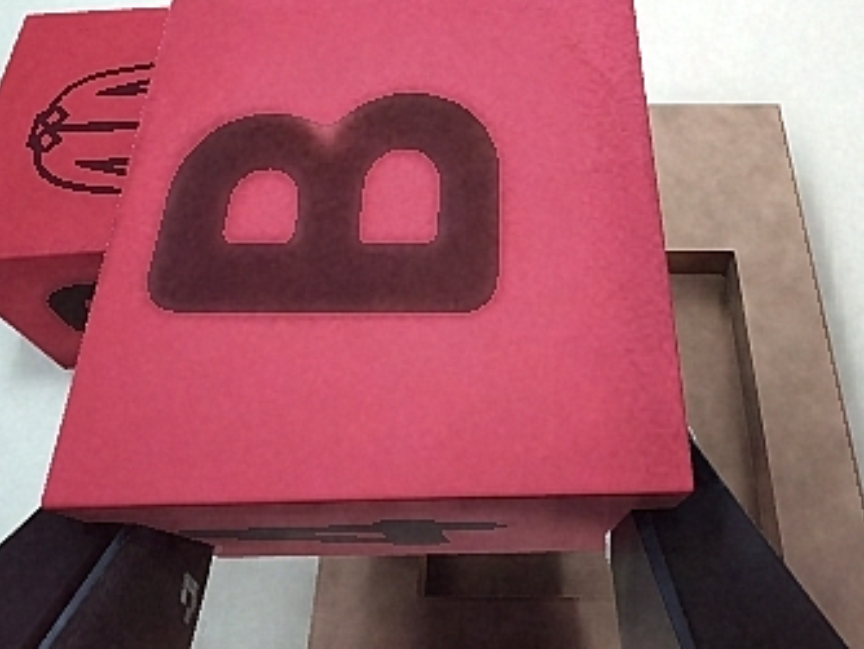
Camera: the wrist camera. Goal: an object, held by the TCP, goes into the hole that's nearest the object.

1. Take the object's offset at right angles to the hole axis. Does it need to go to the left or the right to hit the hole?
right

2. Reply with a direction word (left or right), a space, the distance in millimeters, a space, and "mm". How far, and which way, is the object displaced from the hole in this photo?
left 24.8 mm

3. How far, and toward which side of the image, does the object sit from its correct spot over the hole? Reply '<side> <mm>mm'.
left 24.8mm

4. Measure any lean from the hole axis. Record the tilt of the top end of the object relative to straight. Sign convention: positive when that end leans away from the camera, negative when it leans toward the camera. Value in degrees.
-4°

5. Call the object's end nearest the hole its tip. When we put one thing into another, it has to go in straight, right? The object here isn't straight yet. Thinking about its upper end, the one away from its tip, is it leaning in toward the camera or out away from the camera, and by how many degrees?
In toward the camera, 4 degrees.

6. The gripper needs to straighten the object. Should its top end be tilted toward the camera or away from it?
away
